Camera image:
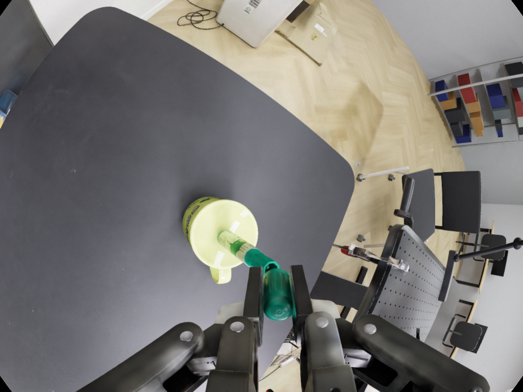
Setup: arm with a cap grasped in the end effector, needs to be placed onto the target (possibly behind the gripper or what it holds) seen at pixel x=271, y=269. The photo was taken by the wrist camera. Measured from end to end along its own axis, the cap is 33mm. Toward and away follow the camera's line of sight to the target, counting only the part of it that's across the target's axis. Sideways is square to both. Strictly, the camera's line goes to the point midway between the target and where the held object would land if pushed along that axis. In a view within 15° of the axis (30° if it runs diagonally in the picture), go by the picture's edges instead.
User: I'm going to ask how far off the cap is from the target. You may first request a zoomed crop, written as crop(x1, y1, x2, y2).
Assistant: crop(250, 220, 370, 340)
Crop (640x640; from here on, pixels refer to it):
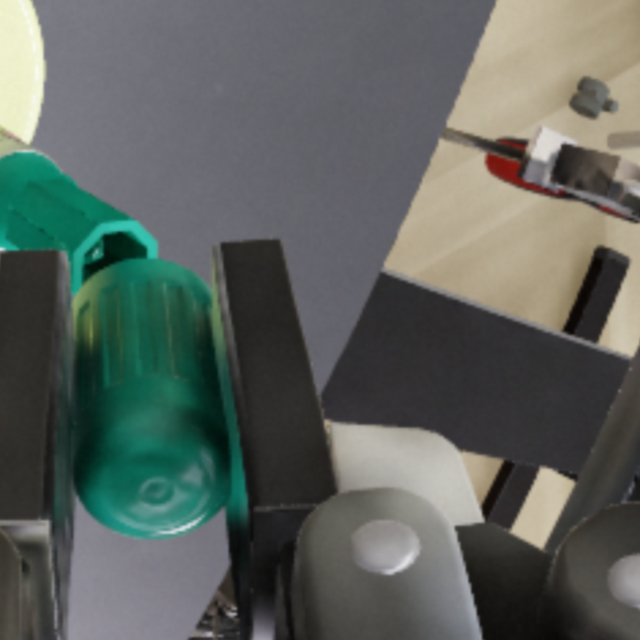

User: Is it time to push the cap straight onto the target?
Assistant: Not yet. Swing the cap's back end 20° toward the top of the picture and 19° to the far side, pivoting on its leading end. Move the cap 4 mm toward the top of the picture and 5 mm to the far side. Then slide it straight on.
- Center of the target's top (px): x=115, y=265
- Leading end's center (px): x=144, y=324
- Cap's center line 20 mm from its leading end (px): x=151, y=413
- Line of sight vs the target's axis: 34°
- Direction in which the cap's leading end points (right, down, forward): [0.03, -0.08, 1.00]
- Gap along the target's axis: 19 mm
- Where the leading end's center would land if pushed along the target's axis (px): x=72, y=272
